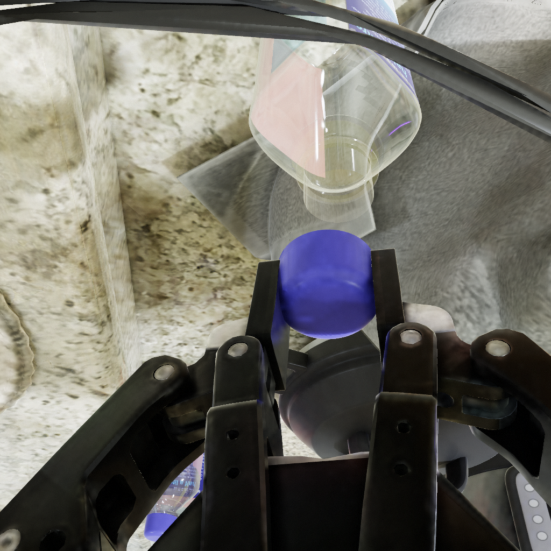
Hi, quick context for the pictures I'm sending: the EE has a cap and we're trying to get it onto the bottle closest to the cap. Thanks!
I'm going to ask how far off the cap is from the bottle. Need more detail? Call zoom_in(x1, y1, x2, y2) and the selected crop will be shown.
zoom_in(210, 60, 470, 320)
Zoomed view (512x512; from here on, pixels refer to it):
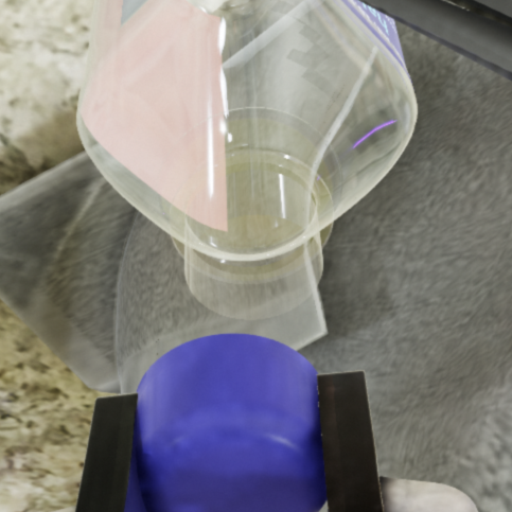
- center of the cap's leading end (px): (229, 406)
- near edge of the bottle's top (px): (252, 214)
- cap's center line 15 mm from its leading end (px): (233, 472)
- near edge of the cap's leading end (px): (225, 331)
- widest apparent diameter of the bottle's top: 140 px
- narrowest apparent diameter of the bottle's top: 105 px
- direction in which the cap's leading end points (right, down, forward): [0.03, -0.69, 0.72]
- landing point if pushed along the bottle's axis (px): (226, 270)
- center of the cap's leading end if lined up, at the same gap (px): (260, 406)
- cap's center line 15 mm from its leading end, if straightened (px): (230, 478)
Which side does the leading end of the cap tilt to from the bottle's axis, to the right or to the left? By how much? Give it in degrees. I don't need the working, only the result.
1 degree left
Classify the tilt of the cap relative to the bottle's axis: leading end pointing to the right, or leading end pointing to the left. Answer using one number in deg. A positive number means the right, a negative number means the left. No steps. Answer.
-1
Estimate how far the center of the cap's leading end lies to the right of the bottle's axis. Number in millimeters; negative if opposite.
-5.0
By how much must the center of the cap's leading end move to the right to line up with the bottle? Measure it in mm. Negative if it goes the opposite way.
5.0
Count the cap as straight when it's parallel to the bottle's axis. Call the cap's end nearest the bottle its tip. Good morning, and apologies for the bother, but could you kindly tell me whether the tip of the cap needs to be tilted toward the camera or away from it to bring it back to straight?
Toward
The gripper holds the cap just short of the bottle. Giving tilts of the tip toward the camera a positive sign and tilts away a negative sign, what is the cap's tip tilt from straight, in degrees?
-5°
